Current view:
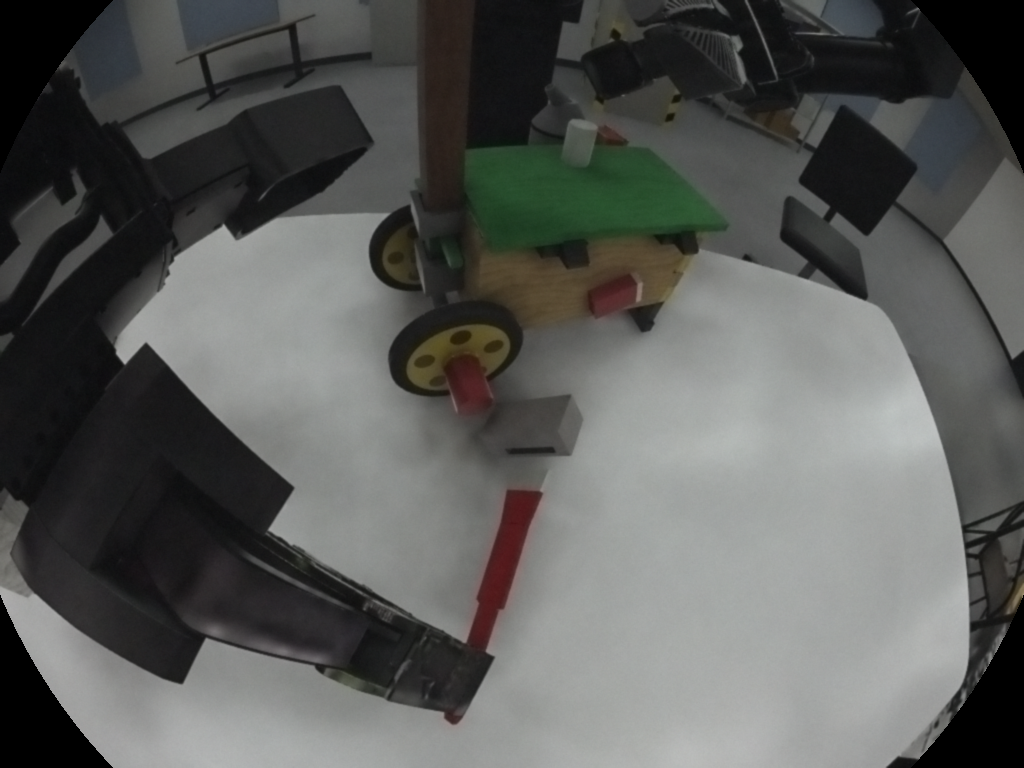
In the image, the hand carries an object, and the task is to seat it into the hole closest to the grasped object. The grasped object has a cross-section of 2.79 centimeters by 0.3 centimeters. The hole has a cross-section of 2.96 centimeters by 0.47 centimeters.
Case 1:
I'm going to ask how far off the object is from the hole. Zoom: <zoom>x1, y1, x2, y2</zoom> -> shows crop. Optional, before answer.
<zoom>410, 420, 660, 670</zoom>
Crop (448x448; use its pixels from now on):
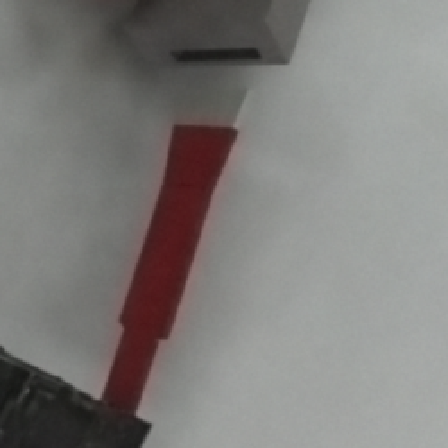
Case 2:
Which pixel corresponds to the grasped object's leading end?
(216, 89)
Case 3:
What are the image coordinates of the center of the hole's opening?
(214, 55)
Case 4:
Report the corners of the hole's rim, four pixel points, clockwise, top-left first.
(169, 51), (256, 47), (262, 58), (176, 61)
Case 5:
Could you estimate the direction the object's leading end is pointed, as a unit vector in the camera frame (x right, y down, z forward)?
[0.28, -0.84, 0.46]
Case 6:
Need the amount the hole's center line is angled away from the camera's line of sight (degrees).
55 degrees
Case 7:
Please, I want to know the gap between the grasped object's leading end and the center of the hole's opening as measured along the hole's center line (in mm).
7 mm
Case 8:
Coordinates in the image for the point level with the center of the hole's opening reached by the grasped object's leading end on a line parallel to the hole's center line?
(224, 70)
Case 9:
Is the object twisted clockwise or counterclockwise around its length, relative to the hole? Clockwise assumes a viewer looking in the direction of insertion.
Counterclockwise
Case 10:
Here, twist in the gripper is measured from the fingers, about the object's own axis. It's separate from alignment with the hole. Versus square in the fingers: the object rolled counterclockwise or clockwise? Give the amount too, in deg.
Counterclockwise, 8 degrees
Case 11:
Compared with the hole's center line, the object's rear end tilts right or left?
Right
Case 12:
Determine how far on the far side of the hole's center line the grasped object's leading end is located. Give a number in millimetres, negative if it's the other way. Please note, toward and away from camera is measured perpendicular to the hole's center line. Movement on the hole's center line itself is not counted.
5
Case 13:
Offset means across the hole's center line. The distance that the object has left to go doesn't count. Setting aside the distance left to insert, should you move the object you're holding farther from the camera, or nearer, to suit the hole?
Nearer
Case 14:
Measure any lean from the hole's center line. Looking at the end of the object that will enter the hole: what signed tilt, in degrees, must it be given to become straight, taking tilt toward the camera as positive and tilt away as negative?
-16°
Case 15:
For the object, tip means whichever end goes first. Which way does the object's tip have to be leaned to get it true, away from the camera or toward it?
Away
